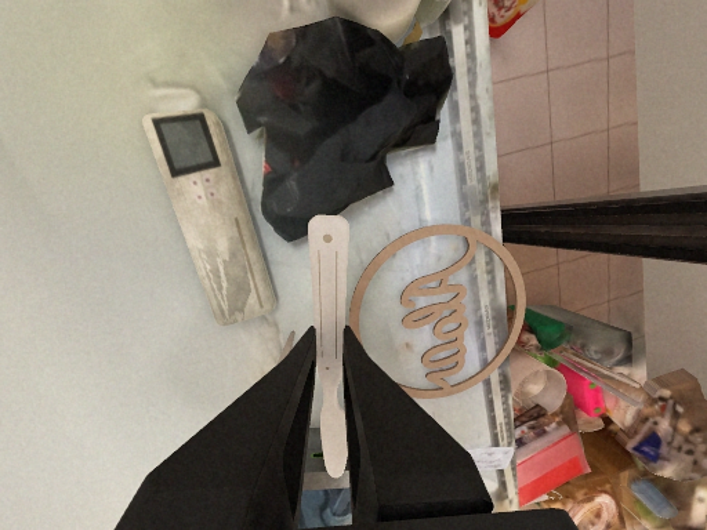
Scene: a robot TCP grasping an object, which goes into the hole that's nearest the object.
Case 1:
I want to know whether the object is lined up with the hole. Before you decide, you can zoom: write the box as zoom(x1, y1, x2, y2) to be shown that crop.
zoom(250, 390, 390, 530)
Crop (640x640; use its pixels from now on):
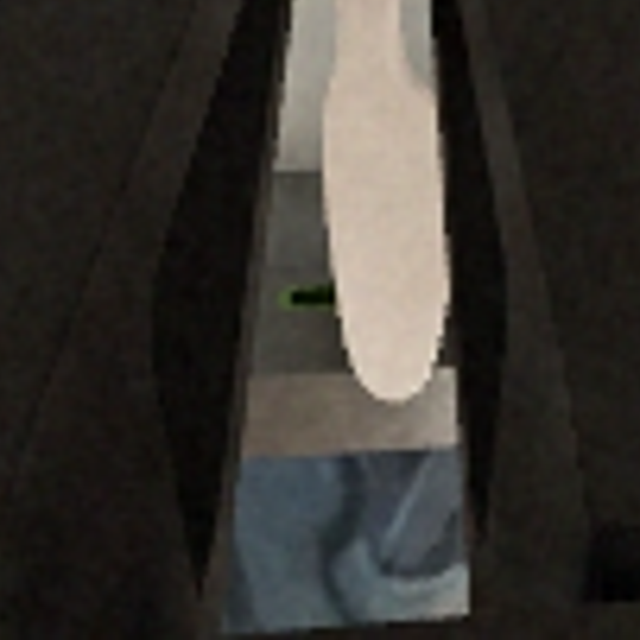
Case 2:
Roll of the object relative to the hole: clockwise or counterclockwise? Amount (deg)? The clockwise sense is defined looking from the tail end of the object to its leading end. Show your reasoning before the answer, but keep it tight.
Across its leading end, its midline runs from [371, 394] to [411, 398]
Matched to the hole, that would run from [371, 398] to [411, 394]
So it's rolled about 8° clockwise
Final answer: 8° clockwise
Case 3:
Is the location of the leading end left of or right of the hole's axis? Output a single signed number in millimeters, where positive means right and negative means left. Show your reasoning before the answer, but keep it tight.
Leading end at [391, 396], hole at [336, 296]
Gap along the axis ≈ 8.1 mm
Pushed straight in, it lands at [388, 423]
Its miss has a component of 61.5 px right
Scale that way ≈ 5.83 px/mm
Offset = 61.5 / 5.83 = 10.5 mm
Final answer: +10.5
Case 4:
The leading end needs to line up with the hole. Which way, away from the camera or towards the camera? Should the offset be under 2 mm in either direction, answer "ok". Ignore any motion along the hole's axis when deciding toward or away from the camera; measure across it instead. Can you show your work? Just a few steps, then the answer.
Leading end at [391, 396], hole at [336, 296]
Gap along the axis ≈ 8.1 mm
Pushed straight in, it lands at [388, 423]
Its miss has a component of 125.0 px towards the camera
Scale that way ≈ 7.25 px/mm
Offset = 125.0 / 7.25 = 17.2 mm
Final answer: Away
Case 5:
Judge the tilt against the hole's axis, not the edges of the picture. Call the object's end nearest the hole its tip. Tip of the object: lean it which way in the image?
Left
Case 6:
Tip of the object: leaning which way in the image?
Right
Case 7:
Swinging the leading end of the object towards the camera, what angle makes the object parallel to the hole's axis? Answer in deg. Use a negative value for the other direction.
0
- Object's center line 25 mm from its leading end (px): [391, 309]
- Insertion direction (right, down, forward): [-0.09, 0.91, 0.40]
